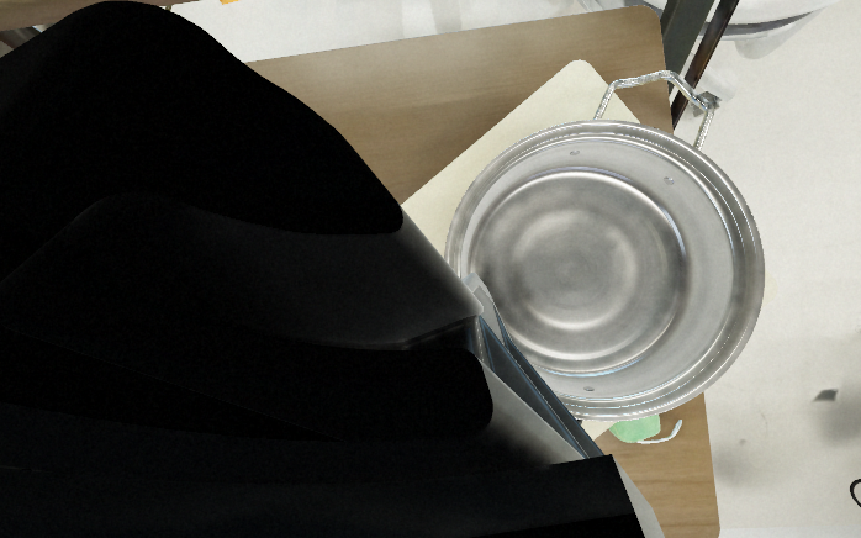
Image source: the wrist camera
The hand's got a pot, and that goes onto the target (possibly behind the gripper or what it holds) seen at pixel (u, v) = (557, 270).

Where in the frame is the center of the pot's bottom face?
[570, 269]

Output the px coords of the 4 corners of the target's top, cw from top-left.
[342, 252], [581, 52], [787, 290], [533, 489]

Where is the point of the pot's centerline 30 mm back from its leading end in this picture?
[592, 266]

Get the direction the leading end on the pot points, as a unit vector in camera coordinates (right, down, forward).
[0.16, 0.06, 0.99]

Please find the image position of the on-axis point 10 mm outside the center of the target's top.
[564, 271]

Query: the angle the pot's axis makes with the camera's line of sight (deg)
12.8°

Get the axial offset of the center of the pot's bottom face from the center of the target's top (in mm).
18 mm

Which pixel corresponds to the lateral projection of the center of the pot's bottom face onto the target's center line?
[570, 271]

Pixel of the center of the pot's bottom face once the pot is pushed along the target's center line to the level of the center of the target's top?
[557, 269]

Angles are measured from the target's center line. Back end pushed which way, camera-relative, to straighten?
Away from the camera.
